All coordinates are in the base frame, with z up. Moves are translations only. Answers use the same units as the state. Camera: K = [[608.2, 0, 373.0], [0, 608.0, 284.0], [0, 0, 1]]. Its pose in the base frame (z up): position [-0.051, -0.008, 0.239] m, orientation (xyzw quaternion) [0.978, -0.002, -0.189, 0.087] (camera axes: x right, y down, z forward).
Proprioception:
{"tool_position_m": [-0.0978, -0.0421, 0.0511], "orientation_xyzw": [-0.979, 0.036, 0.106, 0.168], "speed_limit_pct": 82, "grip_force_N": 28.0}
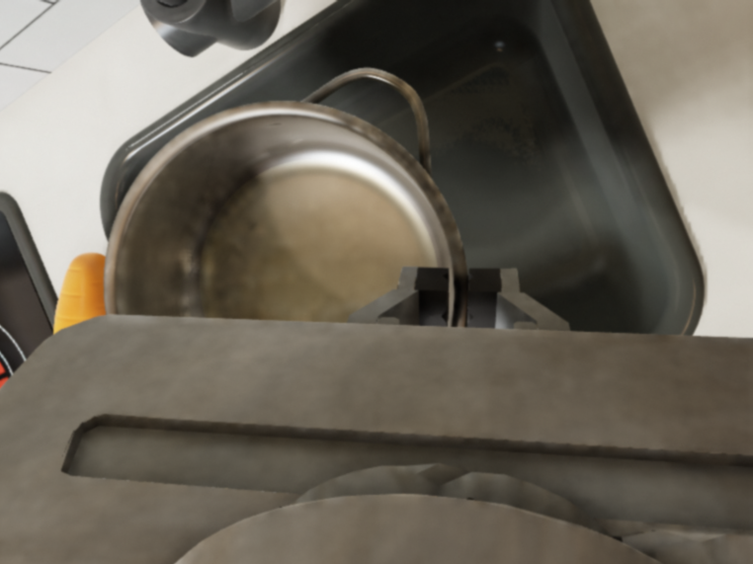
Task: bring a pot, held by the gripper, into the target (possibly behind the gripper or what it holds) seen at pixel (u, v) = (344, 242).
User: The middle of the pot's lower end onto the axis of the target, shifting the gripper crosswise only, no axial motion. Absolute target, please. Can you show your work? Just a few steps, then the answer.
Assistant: Now at [-0.0978, -0.0421, 0.0511]
Move by [0.0044, 0.0140, 0.0000]
x: -0.0978 + 0.0044 = -0.0934
y: -0.0421 + 0.0140 = -0.0281
z: 0.0511 + 0.0000 = 0.0511
So: [-0.0934, -0.0281, 0.0511]
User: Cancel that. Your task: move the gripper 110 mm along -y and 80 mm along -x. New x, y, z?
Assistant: [-0.1778, -0.1521, 0.0511]
